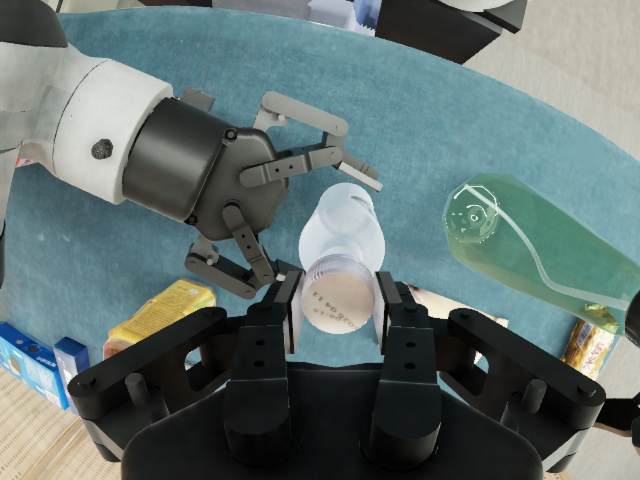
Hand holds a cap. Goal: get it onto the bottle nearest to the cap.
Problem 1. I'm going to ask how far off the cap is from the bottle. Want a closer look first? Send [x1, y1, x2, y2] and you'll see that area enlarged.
[270, 240, 380, 350]
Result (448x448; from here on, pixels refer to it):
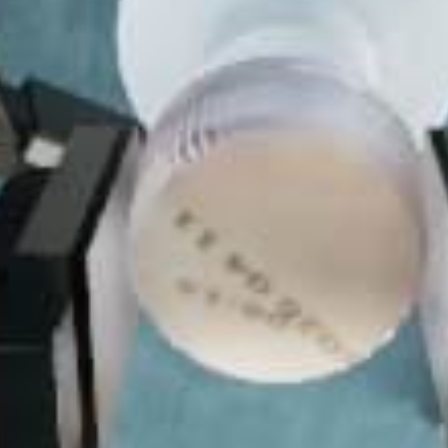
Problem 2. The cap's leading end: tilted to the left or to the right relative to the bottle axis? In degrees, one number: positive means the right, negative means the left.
-1
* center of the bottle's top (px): (284, 115)
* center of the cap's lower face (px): (280, 188)
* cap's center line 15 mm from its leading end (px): (279, 249)
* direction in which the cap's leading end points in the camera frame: [0.06, -0.30, 0.95]
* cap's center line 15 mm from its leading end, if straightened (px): (276, 242)
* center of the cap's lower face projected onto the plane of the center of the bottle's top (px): (286, 111)
